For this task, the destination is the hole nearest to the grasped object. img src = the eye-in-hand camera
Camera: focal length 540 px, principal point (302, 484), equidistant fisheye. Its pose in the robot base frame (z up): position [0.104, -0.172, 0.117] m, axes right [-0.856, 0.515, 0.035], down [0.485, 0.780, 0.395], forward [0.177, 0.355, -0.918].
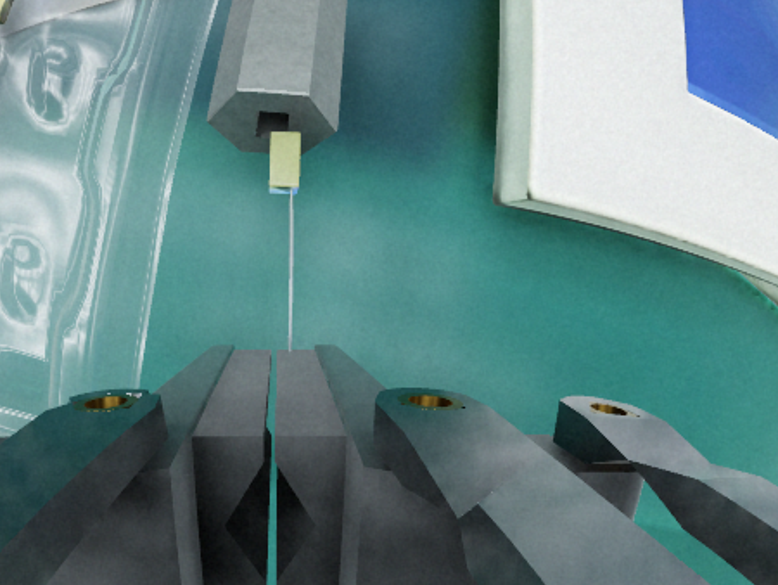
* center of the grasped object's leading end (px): (285, 136)
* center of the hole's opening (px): (271, 125)
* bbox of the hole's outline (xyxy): [255, 110, 289, 139]
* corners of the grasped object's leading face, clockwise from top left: (271, 130), (300, 130), (298, 141), (270, 141)
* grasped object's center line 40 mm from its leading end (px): (280, 333)
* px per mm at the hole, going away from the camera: 2.8
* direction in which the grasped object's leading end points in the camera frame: [0.03, -0.93, -0.36]
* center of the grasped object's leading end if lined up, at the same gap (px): (270, 130)
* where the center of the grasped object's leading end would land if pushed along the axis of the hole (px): (285, 130)
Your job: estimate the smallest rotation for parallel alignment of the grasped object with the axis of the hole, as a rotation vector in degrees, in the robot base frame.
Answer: [16, -10, -4]
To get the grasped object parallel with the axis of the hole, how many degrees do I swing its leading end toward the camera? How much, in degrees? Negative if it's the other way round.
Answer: -19
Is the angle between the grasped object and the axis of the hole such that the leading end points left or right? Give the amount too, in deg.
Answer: left, 5 degrees
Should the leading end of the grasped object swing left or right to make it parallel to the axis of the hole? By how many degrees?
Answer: right, 5 degrees
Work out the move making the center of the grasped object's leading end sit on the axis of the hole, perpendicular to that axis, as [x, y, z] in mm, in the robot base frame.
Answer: [1.9, -2.1, 1.4]
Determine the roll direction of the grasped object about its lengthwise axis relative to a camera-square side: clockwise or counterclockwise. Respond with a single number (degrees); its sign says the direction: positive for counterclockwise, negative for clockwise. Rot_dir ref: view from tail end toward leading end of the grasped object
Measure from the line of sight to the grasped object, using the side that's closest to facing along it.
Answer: -1
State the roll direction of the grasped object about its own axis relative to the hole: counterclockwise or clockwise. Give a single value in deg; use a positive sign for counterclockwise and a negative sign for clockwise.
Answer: -1
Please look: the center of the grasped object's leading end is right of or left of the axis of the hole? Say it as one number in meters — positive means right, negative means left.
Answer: 0.0028
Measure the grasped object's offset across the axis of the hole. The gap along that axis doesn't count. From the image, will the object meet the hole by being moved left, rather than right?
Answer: Yes
